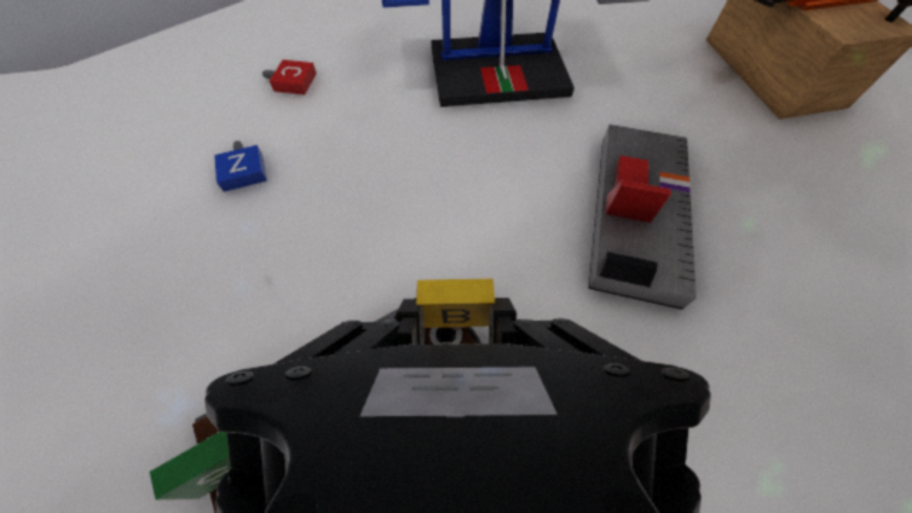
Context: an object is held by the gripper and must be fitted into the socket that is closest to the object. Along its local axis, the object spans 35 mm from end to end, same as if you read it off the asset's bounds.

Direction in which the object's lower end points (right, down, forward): [0.01, 0.48, 0.88]
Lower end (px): (456, 325)
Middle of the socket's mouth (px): (446, 334)
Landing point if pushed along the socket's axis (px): (456, 333)
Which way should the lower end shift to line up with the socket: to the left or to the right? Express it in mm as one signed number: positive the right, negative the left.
-4.4
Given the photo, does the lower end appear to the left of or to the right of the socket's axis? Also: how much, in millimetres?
4.4 mm right
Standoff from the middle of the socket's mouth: 9.3 mm
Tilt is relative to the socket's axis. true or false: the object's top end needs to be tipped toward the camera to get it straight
false
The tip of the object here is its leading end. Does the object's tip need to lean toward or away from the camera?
It needs to lean toward the camera.
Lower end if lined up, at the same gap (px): (445, 326)
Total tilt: 2 degrees
